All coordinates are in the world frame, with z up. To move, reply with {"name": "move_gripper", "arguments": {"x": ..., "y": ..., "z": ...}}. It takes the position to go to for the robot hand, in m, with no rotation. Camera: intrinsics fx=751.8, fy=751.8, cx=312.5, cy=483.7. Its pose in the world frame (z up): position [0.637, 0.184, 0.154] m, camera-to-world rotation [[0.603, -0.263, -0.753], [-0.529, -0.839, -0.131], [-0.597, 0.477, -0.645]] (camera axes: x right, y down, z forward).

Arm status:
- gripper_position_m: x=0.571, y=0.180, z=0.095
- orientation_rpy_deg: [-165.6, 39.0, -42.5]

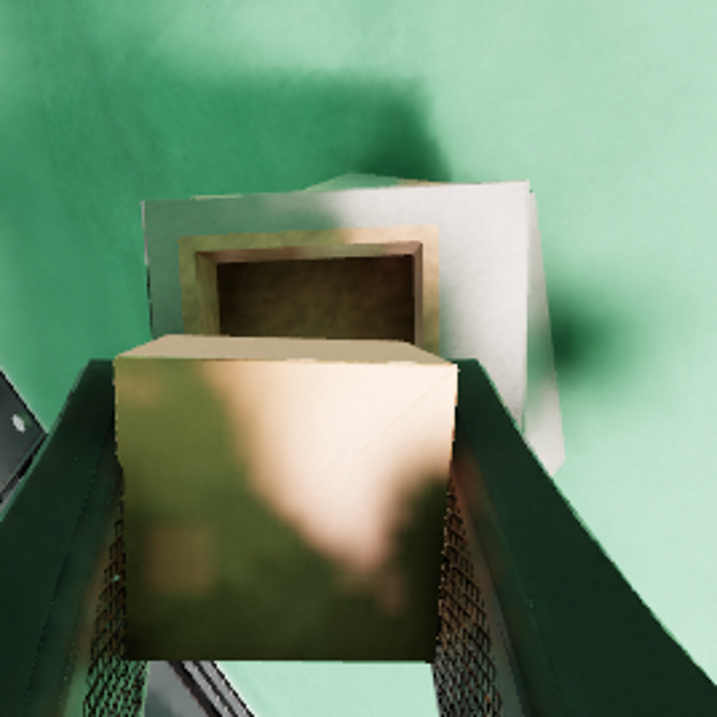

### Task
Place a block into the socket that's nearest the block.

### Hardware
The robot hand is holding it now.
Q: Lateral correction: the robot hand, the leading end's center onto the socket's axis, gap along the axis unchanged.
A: {"name": "move_gripper", "arguments": {"x": 0.577, "y": 0.189, "z": 0.089}}
